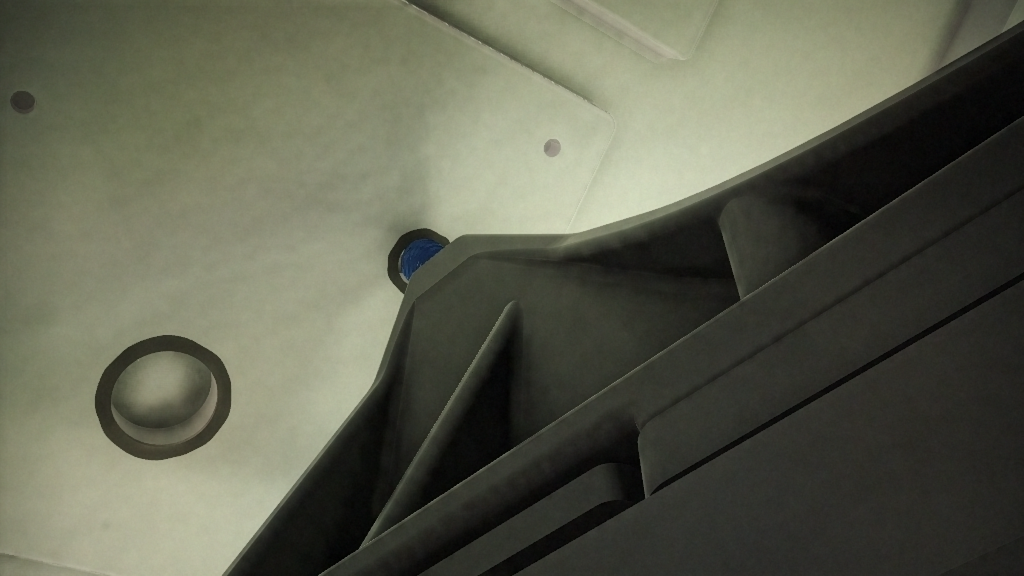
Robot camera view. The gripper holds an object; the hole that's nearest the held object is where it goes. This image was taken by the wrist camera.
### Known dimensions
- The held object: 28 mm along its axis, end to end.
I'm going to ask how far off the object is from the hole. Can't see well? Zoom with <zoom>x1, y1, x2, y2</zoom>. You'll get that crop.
<zoom>390, 210, 520, 340</zoom>
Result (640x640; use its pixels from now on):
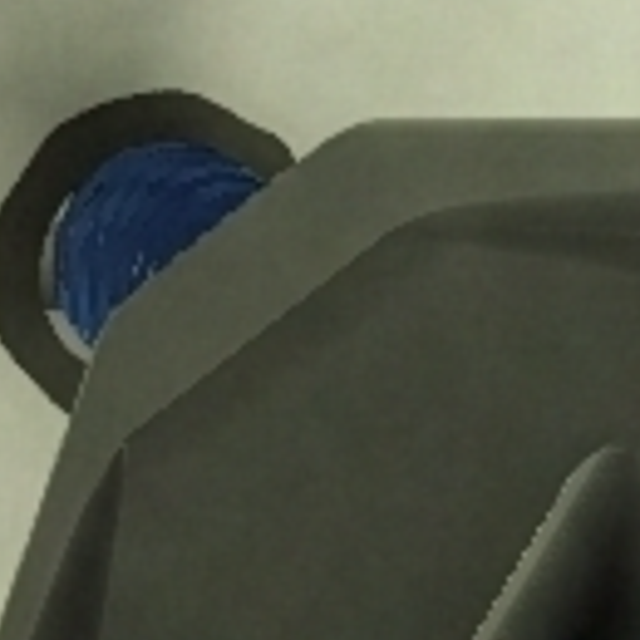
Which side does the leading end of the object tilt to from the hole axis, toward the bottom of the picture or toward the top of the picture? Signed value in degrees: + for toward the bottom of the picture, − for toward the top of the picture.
1
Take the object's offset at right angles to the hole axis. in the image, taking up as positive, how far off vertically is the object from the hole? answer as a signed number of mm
+2.1 mm
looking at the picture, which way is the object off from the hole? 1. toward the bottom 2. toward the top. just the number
2
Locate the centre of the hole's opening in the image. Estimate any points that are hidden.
(157, 265)
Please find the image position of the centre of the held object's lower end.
(158, 250)
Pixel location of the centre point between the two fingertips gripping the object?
(414, 346)
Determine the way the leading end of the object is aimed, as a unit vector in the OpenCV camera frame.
[-0.39, -0.27, 0.88]
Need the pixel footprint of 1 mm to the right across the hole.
26.4
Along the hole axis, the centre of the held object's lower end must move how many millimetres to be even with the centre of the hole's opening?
5.2 mm
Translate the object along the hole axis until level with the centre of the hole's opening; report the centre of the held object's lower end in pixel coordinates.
(111, 214)
